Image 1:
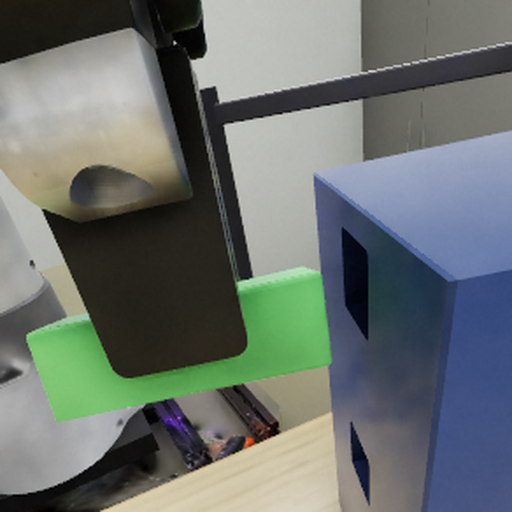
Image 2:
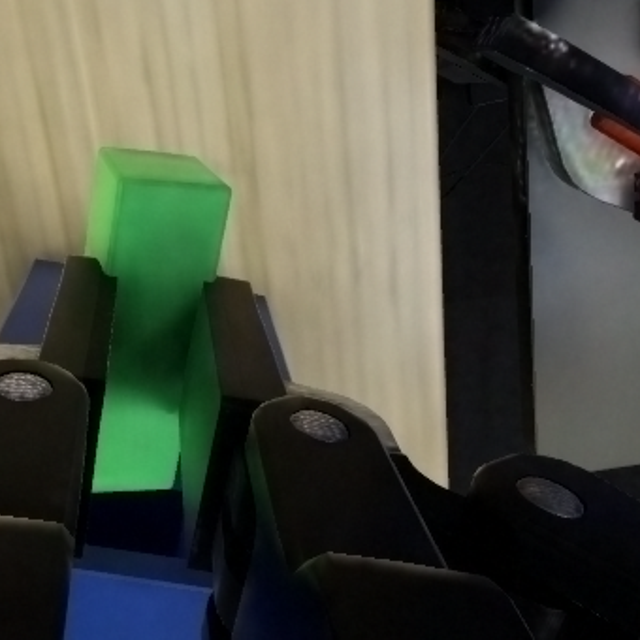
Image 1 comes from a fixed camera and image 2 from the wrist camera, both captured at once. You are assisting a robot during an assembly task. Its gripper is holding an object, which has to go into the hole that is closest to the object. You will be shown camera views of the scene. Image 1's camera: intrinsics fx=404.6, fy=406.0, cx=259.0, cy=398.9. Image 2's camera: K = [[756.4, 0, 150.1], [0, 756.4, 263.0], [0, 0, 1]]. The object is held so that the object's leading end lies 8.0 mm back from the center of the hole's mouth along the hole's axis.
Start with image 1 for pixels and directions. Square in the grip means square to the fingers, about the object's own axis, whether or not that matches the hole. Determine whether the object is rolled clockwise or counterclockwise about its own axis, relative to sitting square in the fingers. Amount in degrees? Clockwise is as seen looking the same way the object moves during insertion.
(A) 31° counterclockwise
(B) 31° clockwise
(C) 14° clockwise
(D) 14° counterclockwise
D
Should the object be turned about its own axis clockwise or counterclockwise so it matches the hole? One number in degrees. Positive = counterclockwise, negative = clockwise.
-16
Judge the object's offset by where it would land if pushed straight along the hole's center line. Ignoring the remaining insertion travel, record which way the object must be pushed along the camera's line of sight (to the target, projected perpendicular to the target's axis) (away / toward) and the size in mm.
Away, 4.4 mm
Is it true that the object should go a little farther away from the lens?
Yes
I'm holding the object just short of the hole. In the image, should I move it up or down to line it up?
up
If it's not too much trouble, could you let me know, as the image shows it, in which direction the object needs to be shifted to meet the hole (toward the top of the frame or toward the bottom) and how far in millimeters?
Toward the top of the frame, 4.1 mm
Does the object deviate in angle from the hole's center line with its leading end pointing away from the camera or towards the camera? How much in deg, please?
0°
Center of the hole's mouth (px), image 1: (354,282)
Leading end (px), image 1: (319,312)
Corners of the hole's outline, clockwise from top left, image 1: (341,224), (367,252), (368,343), (344,305)
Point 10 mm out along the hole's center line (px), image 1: (302,293)
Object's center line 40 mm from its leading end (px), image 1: (104,356)
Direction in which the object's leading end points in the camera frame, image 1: [0.98, -0.19, -0.03]
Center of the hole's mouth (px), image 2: (140,516)
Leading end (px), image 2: (113,463)
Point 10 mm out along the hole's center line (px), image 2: (150,464)
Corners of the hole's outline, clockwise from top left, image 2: (93,477), (190,492), (193,560), (83,544)
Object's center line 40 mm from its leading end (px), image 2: (153,226)
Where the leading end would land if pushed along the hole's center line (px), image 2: (106,504)
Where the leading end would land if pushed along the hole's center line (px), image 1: (363,303)
